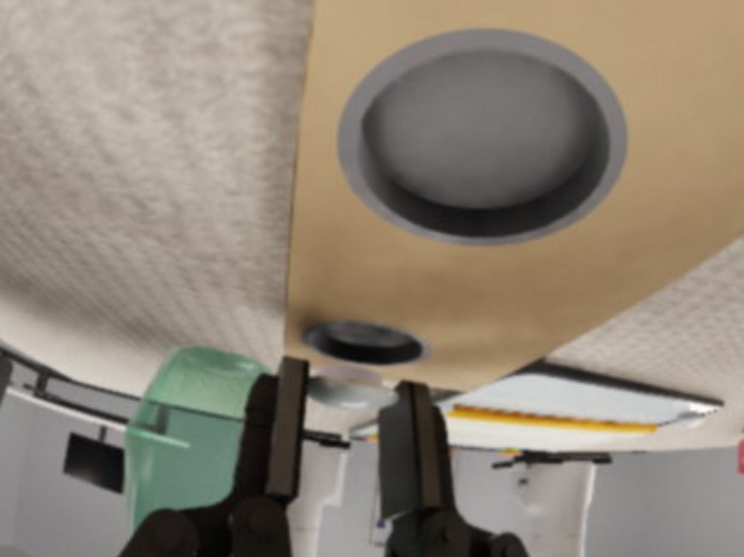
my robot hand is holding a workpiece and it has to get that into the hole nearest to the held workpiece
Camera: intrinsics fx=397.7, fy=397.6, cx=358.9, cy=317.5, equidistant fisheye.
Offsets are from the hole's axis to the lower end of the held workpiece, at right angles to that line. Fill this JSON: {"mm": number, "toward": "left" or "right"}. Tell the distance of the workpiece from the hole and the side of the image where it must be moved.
{"mm": 3.7, "toward": "right"}

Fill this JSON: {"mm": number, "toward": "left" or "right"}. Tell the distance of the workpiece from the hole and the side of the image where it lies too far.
{"mm": 3.7, "toward": "left"}

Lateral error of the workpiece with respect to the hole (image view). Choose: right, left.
Left

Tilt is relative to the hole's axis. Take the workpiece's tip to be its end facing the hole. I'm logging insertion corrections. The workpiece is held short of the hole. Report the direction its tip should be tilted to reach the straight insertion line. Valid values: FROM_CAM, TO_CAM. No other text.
FROM_CAM
